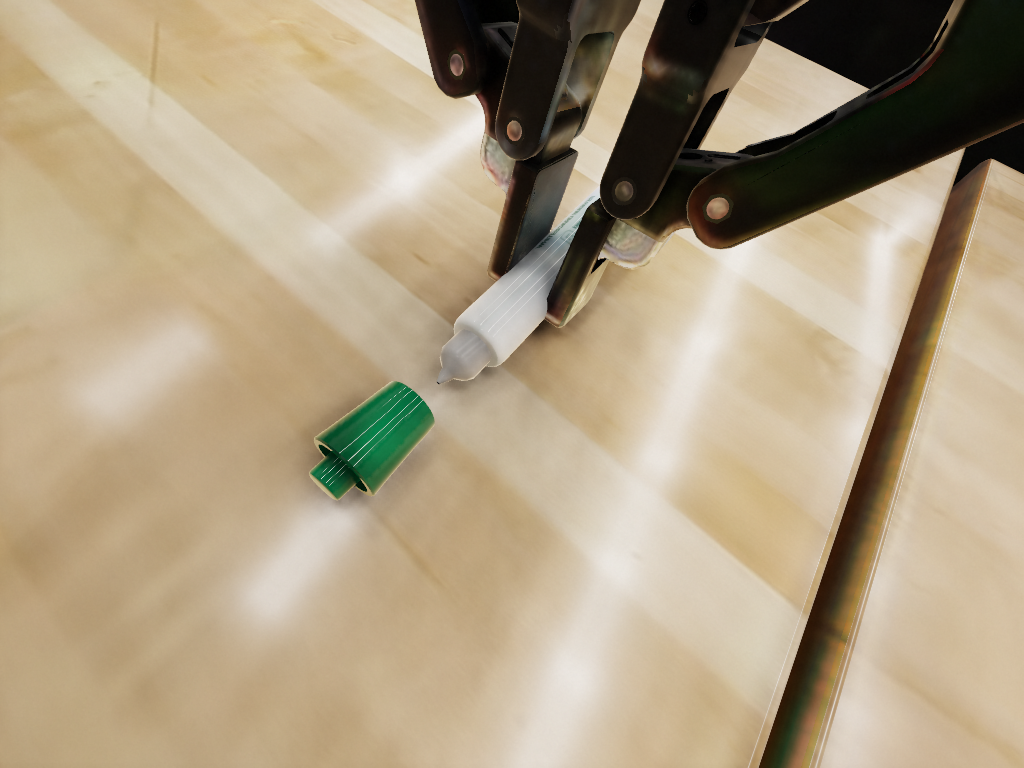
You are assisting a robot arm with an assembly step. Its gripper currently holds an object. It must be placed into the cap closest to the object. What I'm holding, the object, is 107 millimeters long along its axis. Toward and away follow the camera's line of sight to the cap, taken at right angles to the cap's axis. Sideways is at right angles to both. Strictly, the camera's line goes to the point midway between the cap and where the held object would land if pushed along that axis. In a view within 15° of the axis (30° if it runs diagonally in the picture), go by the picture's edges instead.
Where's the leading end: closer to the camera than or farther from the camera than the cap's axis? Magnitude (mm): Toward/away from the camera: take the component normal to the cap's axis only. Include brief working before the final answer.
Leading end at (438,382), cap at (412,404)
Gap along the axis ≈ 9.6 mm
Pushed straight in, it lands at (412,407)
Its miss has a component of 2.3 px farther from the camera
Scale that way ≈ 1.36 px/mm
Offset = 2.3 / 1.36 = 1.7 mm
Final answer: 1.7 mm farther
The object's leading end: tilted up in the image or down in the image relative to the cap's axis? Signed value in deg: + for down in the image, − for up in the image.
2
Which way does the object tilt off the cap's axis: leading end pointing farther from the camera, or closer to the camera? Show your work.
Leading end at (438,382)
50 mm back along its center line: (547,273)
If it were straight, that would be at (542,285)
The difference has a component of 12.5 px closer to the camera
At about 2.23 px/mm, that's 12.5 / 2.23 = 5.6 mm
Its rear end leans asin(5.6 / 50) = 6° that way, so its leading end points farther from the camera
Final answer: Farther
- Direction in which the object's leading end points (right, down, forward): [-0.61, 0.68, -0.41]
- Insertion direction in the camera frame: [-0.59, 0.63, -0.51]
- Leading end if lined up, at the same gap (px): (438,379)
